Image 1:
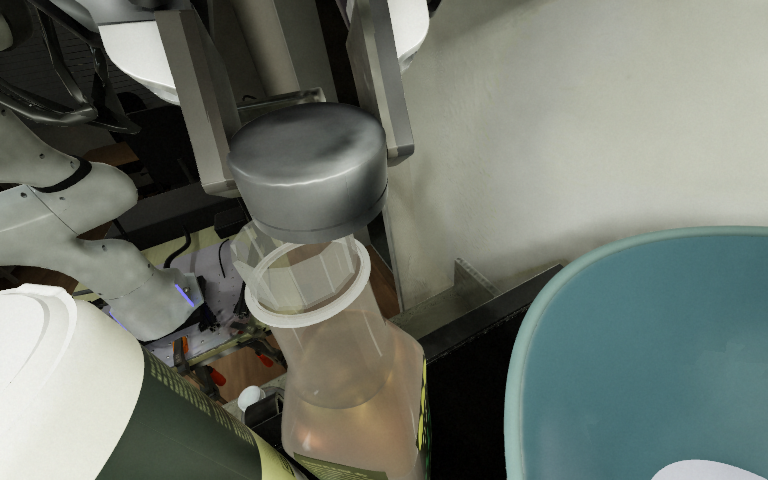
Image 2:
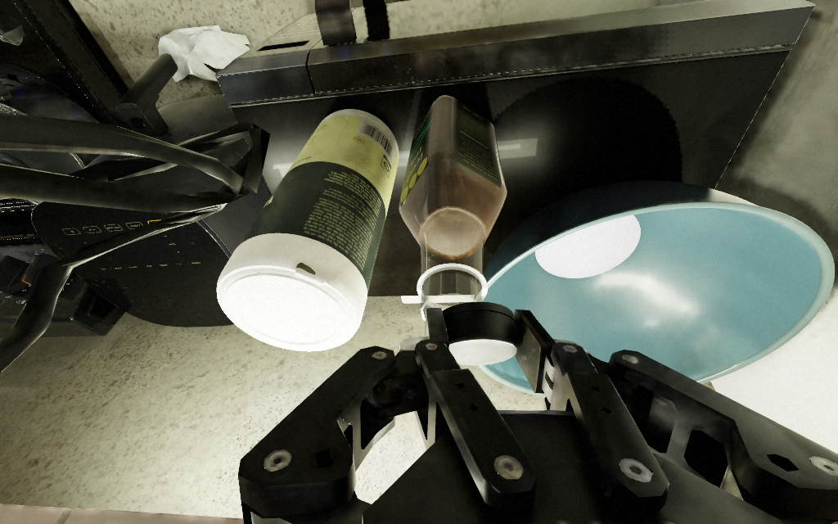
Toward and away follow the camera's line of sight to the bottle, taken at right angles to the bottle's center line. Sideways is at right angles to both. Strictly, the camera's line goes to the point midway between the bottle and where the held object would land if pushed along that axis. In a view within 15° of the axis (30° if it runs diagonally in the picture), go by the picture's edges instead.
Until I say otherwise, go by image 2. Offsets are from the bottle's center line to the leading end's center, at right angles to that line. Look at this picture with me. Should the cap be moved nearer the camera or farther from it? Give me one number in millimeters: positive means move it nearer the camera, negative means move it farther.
-3 mm
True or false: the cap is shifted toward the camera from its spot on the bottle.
True
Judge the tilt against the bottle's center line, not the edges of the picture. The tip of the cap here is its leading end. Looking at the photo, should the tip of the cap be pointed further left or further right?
It should be pointed further right.
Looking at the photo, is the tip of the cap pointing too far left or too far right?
It's pointing too far left.
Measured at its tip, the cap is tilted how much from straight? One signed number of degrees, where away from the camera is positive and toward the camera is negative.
-11°
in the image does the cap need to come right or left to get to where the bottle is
left
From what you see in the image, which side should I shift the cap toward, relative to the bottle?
The left
